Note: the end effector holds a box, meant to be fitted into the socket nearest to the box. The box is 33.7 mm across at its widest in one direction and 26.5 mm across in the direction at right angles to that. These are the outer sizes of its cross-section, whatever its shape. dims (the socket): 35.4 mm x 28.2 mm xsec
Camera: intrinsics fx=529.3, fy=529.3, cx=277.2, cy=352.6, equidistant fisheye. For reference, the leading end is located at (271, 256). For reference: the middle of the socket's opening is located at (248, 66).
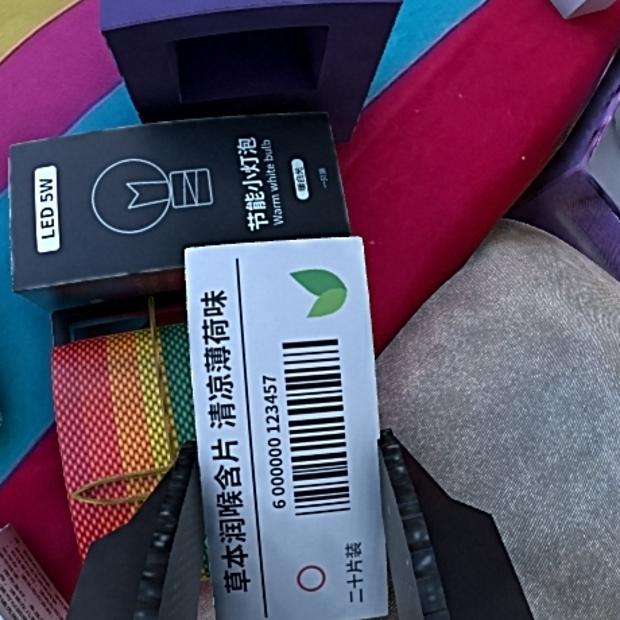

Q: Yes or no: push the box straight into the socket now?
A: No. Tilt the box's tail end 3 deg right, pivoting on its leading end. Move the box 0.7 mm right. Then push it straight in.

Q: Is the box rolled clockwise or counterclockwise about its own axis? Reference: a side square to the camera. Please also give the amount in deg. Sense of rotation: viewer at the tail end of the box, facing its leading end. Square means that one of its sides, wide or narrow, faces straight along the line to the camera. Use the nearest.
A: clockwise, 3 deg

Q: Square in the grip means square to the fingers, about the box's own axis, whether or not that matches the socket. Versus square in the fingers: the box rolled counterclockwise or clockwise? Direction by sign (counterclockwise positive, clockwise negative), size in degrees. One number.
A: -5

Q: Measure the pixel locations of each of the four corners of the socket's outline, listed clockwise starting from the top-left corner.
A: (162, 42), (330, 24), (317, 89), (180, 105)

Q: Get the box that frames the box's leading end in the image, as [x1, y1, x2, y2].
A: [183, 234, 362, 275]

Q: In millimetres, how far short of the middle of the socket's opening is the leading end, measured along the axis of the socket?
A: 46.8 mm

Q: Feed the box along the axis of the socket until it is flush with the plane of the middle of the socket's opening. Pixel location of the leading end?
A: (245, 67)

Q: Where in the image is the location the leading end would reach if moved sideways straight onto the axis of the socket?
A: (274, 255)
